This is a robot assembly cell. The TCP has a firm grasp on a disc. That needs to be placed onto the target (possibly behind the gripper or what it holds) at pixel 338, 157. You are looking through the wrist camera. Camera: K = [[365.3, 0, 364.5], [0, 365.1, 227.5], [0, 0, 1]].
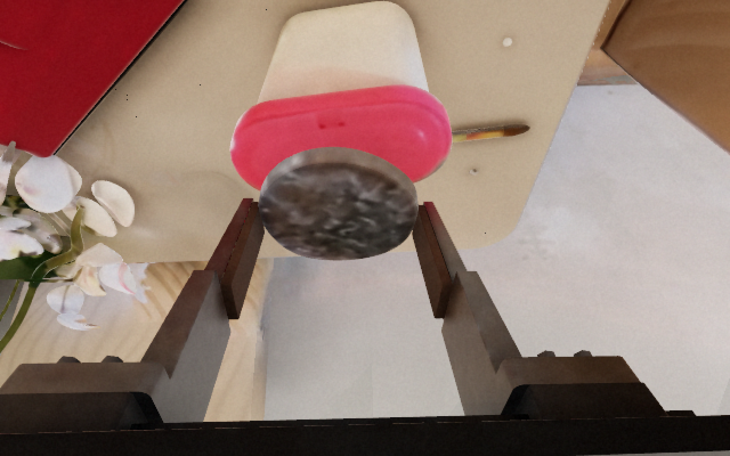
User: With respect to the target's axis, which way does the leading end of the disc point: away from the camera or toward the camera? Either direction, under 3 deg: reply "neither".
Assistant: Toward
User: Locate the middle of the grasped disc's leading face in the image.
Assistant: (338, 205)
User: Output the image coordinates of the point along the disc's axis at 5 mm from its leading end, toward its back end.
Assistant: (337, 215)
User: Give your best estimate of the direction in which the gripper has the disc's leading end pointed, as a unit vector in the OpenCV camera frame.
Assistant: [-0.02, -0.83, 0.56]
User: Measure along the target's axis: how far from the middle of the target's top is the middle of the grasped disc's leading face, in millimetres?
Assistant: 30 mm
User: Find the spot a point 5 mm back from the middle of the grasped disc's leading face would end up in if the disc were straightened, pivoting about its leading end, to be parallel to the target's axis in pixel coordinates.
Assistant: (337, 215)
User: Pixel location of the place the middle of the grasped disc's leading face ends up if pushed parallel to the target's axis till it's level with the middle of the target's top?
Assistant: (340, 157)
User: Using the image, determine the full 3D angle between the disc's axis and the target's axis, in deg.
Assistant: 5 deg
